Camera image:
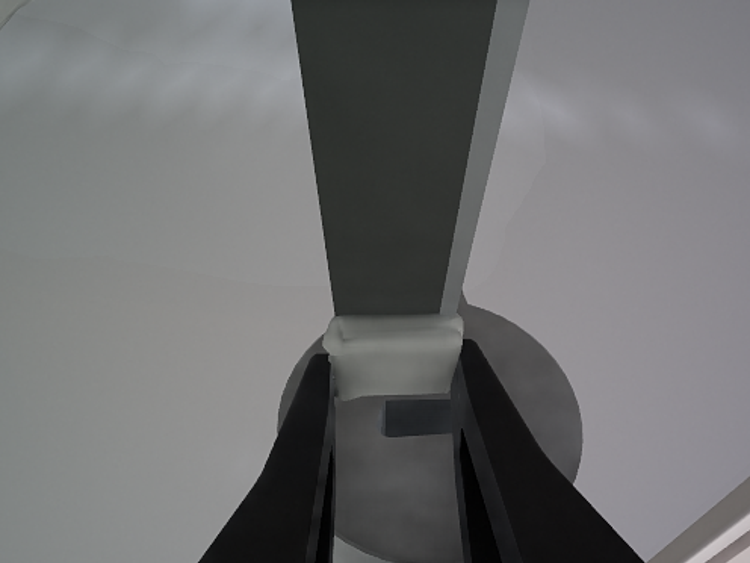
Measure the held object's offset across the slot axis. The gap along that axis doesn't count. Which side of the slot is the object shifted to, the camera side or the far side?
The camera side, 12.9 mm.
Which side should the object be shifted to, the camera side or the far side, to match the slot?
The far side, 12.9 mm.
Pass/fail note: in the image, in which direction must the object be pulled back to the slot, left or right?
Right
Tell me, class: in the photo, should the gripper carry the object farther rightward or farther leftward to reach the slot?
It should carry it farther rightward.
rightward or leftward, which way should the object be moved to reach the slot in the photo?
rightward
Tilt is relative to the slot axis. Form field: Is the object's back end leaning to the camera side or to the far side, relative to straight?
The back end leans 14° to the camera side.
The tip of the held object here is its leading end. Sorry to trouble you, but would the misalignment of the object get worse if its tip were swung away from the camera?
Yes
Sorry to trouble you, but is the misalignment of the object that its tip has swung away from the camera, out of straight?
Yes
